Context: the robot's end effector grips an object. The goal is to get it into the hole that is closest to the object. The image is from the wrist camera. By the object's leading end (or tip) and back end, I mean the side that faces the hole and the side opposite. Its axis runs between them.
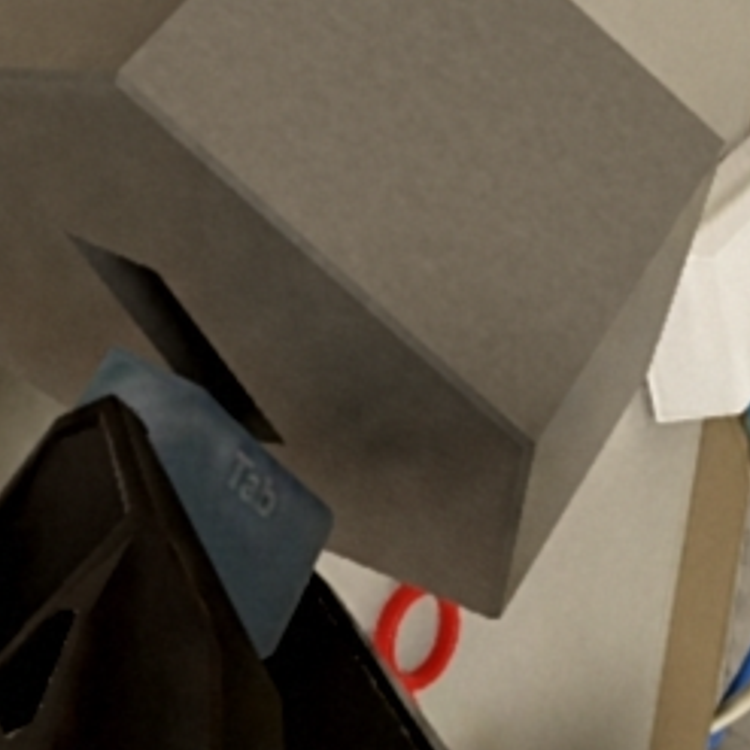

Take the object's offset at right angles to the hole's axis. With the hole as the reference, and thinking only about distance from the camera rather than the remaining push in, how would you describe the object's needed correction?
Further from the camera
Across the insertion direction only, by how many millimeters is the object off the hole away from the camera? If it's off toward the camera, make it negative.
-5 mm
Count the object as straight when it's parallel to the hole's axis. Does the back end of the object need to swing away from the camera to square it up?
No
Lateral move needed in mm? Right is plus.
-9 mm
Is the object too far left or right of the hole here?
right
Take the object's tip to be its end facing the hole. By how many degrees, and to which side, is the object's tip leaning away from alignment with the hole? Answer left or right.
8.0 degrees, left
